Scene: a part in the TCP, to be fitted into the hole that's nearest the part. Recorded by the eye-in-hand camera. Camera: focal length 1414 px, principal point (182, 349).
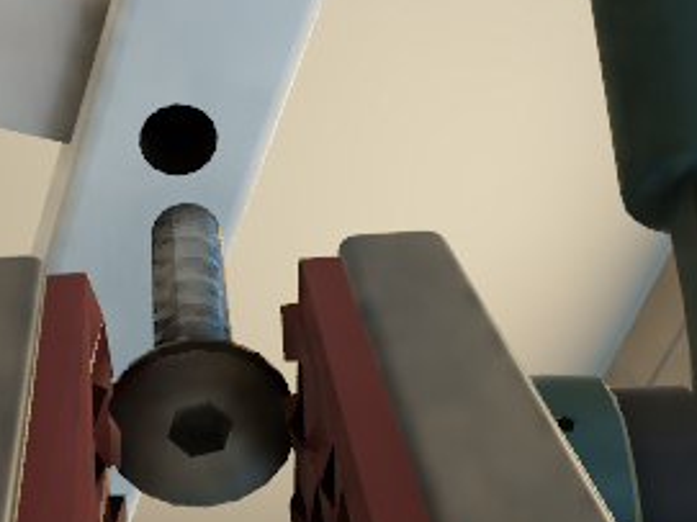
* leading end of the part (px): (185, 231)
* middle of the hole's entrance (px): (178, 140)
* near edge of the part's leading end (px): (182, 199)
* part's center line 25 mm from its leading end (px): (199, 422)
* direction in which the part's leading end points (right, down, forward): [-0.03, -0.48, 0.88]
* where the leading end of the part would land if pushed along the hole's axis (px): (173, 110)
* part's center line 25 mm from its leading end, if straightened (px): (209, 460)

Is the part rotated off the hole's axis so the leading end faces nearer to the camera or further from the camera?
further

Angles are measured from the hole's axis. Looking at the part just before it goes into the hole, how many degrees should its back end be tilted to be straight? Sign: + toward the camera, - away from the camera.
-6°

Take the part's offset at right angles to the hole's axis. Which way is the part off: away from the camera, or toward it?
toward
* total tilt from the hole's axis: 6 deg
